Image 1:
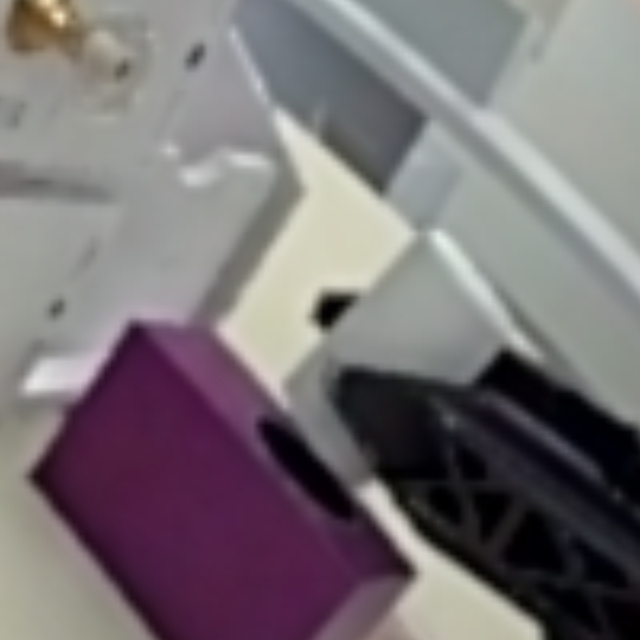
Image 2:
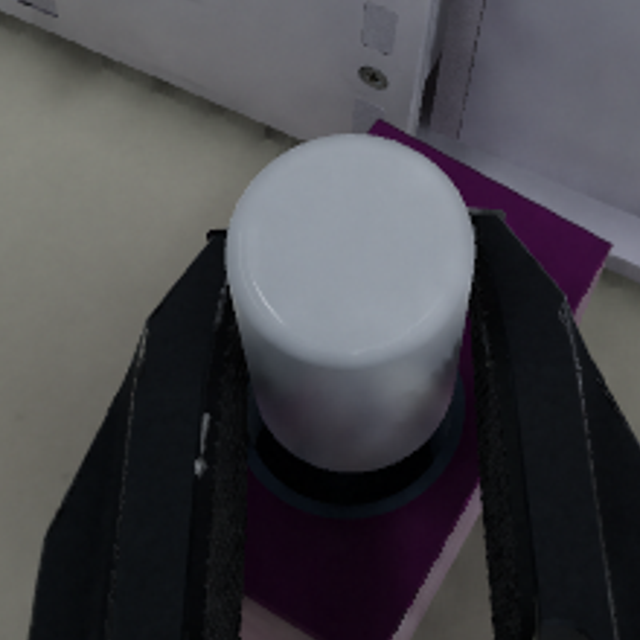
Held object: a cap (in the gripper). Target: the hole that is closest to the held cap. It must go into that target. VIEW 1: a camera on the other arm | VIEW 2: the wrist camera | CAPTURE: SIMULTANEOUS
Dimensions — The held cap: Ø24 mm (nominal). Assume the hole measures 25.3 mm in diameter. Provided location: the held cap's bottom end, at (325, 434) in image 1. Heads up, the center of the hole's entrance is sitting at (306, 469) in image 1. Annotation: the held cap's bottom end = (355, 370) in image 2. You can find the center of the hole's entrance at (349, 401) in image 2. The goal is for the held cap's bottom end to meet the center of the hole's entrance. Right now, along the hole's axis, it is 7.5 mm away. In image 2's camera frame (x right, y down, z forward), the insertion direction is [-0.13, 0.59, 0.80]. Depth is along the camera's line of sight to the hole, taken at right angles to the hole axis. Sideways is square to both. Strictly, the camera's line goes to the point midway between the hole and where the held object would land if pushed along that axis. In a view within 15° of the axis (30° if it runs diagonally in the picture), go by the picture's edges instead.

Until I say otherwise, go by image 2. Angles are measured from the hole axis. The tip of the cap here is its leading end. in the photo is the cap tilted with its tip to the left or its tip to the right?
right
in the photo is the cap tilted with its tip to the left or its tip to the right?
right
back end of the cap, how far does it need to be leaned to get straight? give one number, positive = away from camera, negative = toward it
+7°
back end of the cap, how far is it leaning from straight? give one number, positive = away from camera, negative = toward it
-7°
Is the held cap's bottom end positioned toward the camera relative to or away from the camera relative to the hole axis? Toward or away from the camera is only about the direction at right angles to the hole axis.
away
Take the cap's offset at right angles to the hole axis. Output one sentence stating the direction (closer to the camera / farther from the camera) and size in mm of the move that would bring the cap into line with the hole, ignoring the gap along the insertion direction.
Move it 1.0 mm closer to the camera.
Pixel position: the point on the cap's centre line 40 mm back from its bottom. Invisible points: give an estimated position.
(351, 249)
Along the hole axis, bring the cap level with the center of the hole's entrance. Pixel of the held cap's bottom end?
(352, 394)
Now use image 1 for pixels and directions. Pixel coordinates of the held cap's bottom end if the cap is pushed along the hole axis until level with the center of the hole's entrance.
(302, 465)
